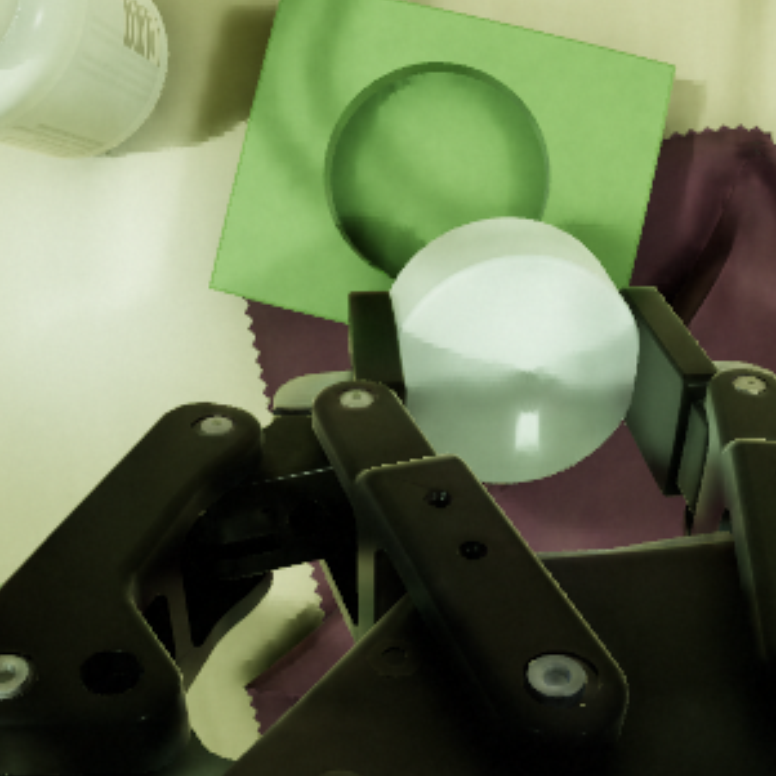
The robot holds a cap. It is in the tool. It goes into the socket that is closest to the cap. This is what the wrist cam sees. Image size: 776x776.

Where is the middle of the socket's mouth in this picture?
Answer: (436, 173)
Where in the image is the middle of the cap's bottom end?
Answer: (500, 330)
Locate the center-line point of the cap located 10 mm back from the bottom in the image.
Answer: (509, 355)
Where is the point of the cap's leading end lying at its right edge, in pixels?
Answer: (615, 323)
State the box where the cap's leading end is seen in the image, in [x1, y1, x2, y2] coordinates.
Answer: [381, 217, 615, 432]
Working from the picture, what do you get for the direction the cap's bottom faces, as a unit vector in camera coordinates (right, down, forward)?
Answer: [-0.04, -0.37, 0.93]
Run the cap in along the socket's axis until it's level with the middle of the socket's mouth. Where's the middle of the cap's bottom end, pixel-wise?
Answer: (495, 321)
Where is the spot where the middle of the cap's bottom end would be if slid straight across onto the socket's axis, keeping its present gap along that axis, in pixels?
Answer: (432, 161)
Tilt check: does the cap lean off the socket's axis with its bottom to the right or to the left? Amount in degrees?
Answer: 7° left
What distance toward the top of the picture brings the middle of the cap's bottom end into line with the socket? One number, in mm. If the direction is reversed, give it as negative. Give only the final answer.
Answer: 31.2
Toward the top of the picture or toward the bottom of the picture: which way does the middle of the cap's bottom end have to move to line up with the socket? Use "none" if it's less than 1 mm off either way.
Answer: Up
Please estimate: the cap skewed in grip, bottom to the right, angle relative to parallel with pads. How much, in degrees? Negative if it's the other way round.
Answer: 0
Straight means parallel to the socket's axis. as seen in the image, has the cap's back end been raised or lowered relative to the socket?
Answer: it's been lowered.
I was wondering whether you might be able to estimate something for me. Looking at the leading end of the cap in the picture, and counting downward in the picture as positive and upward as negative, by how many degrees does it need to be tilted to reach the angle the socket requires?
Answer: +22°
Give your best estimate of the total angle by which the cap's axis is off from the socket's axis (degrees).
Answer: 23
